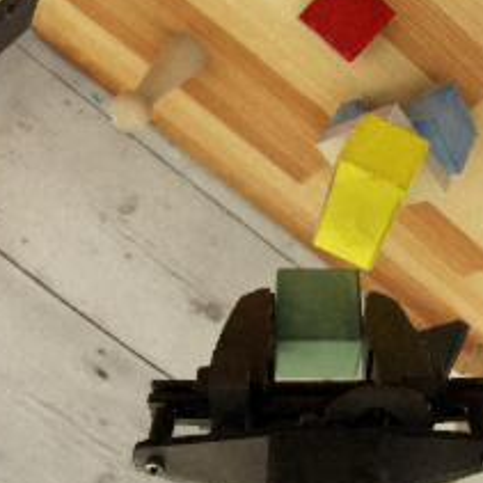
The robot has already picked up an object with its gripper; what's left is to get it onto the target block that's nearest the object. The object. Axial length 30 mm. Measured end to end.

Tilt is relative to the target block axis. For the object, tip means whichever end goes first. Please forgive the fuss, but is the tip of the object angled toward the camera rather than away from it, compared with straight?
No
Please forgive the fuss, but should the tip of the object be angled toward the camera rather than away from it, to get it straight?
Yes
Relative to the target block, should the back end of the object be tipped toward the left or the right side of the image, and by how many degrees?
Toward the left side, 24 degrees
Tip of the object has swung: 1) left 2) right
1
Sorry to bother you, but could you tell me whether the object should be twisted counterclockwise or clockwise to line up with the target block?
Clockwise
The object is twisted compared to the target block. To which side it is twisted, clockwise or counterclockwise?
Counterclockwise
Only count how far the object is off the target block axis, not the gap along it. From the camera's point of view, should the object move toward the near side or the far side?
Toward the near side.
